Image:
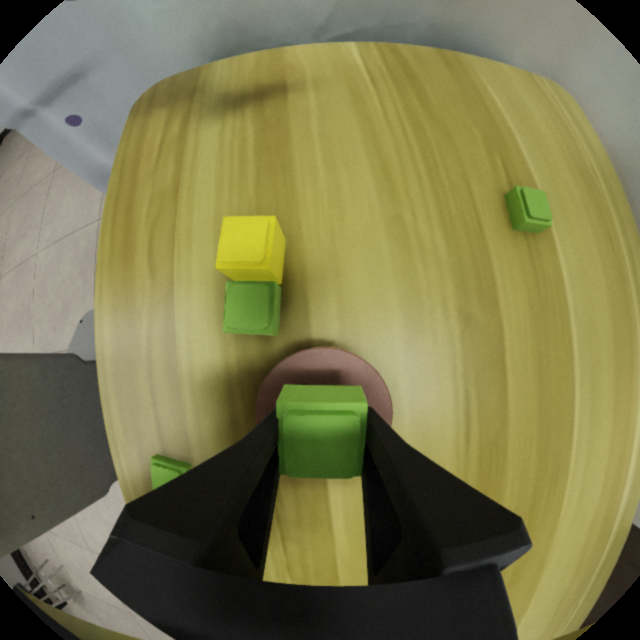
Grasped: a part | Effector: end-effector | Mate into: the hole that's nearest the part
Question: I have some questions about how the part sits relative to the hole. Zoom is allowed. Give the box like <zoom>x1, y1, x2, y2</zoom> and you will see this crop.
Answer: <zoom>230, 340, 390, 500</zoom>
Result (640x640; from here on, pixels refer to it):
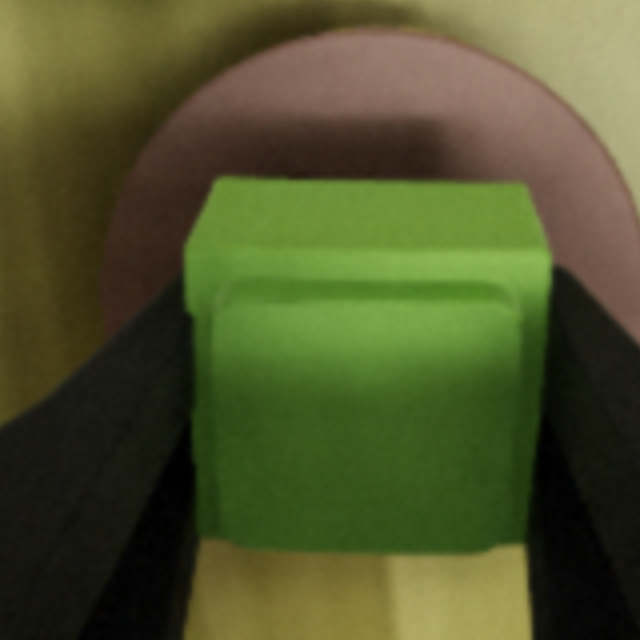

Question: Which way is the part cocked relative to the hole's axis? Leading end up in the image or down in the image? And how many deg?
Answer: Up, 10°

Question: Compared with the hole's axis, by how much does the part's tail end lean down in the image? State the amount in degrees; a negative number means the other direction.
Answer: 10

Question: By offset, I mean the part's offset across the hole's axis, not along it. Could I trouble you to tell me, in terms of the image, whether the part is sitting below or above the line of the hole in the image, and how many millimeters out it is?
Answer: Above, 5.8 mm

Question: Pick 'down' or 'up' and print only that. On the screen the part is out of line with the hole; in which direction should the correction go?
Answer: down

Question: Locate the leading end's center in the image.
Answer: [368, 321]

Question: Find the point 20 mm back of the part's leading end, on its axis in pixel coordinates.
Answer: [364, 416]

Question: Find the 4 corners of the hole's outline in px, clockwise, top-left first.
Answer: [248, 174], [511, 185], [496, 430], [242, 419]

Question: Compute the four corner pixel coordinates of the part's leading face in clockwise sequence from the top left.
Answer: [215, 176], [527, 181], [510, 447], [223, 441]

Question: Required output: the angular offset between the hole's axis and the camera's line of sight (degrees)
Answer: 15°

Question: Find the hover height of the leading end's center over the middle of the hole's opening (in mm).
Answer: 27.2 mm

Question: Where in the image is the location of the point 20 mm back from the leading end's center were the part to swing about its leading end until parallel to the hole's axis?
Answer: [362, 381]

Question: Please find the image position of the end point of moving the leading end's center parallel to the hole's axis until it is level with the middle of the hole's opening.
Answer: [374, 265]
